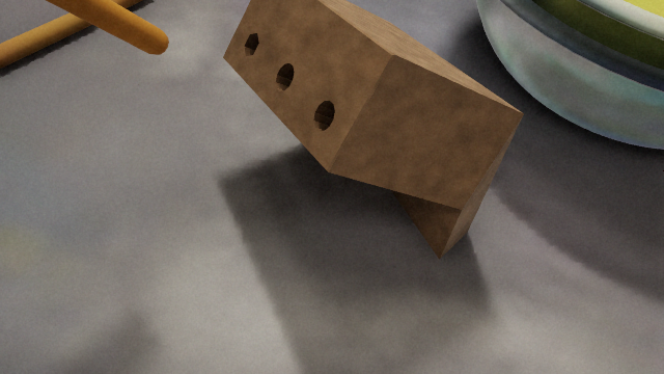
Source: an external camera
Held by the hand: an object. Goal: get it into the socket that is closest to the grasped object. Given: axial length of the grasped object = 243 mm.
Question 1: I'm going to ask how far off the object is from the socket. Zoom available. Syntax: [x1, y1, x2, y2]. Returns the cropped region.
[0, 0, 360, 360]
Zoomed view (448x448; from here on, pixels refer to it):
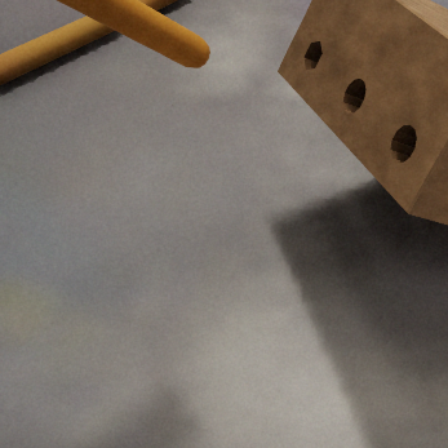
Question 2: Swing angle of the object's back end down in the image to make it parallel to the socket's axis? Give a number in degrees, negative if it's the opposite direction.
7
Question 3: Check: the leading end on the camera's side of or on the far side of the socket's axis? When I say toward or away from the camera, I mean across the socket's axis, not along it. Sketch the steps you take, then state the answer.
Leading end at (200, 55), socket at (354, 96)
Gap along the axis ≈ 34.8 mm
Pushed straight in, it lands at (341, 106)
Its miss has a component of 8.8 px away from the camera
Scale that way ≈ 2.53 px/mm
Offset = 8.8 / 2.53 = 3.5 mm
Final answer: far side
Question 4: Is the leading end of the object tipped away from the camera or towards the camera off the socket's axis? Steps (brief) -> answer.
If it were straight, the object would be seen about 66° from end-on
It's seen about 51° from end-on
Its back end leans 66 - 51 = 15° towards the camera, so its leading end points away from the camera
Final answer: away
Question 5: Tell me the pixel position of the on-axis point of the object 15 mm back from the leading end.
(141, 23)
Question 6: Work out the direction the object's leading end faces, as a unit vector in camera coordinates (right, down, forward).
[0.51, 0.23, 0.83]
